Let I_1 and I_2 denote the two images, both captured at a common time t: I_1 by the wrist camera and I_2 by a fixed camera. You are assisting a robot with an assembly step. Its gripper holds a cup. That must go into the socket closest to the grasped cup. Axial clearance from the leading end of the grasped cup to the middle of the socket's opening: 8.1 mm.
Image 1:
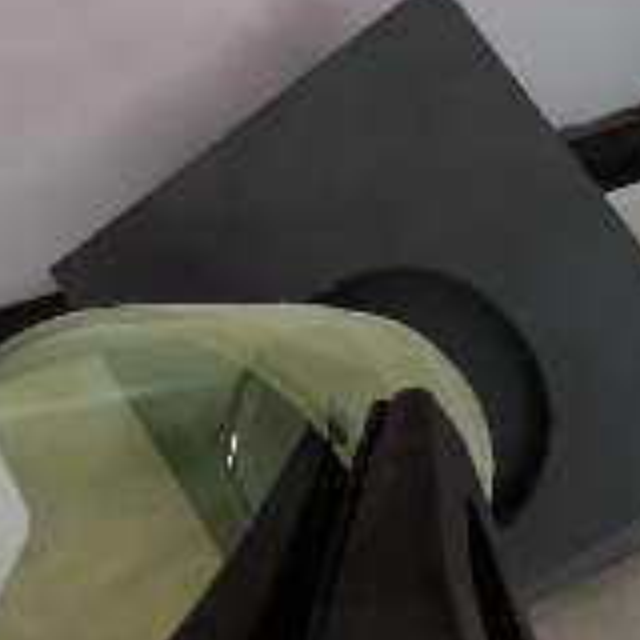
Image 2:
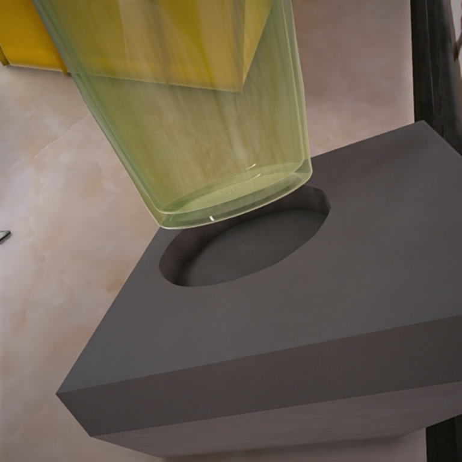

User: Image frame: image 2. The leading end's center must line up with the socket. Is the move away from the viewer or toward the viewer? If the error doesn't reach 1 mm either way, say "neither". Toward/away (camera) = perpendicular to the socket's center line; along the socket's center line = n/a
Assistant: toward
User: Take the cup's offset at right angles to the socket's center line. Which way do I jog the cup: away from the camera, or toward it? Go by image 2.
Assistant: toward
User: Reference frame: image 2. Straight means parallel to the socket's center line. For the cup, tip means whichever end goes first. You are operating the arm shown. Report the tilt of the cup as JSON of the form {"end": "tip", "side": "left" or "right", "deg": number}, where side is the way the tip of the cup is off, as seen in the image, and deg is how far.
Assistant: {"end": "tip", "side": "left", "deg": 5}
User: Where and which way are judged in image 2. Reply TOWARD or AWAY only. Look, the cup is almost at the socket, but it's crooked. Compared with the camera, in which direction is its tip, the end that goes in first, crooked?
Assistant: TOWARD
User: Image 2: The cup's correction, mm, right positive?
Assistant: -2.3 mm
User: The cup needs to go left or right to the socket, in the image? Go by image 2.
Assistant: Left
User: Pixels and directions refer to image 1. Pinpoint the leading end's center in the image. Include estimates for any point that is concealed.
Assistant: (354, 450)
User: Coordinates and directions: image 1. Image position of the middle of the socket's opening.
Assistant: (398, 413)
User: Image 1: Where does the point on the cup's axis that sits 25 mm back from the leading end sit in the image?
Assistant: (311, 481)
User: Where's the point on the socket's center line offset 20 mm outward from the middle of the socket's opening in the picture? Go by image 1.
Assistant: (383, 428)
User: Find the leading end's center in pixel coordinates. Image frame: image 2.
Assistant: (234, 198)
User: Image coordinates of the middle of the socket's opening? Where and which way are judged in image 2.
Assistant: (241, 229)
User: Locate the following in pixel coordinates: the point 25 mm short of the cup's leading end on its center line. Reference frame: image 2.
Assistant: (213, 136)
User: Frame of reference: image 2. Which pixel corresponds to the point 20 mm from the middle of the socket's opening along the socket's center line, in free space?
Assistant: (220, 181)
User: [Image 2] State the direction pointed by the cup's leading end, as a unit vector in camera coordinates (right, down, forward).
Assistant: [0.32, 0.91, 0.25]
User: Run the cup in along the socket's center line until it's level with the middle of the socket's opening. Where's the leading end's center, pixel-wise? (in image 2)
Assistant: (242, 216)
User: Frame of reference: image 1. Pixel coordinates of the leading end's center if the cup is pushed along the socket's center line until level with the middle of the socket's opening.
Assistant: (361, 443)
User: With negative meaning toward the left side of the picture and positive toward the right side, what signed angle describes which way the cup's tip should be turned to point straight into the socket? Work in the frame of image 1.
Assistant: -9°
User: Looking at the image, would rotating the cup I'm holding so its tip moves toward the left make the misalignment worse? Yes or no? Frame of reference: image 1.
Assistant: No
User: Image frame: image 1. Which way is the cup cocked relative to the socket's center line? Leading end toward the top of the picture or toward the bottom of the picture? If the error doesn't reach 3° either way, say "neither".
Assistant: up
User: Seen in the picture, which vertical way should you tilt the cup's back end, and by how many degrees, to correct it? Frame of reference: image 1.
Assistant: Up, 4°
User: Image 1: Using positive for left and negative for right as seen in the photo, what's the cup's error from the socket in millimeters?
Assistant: +8.5 mm
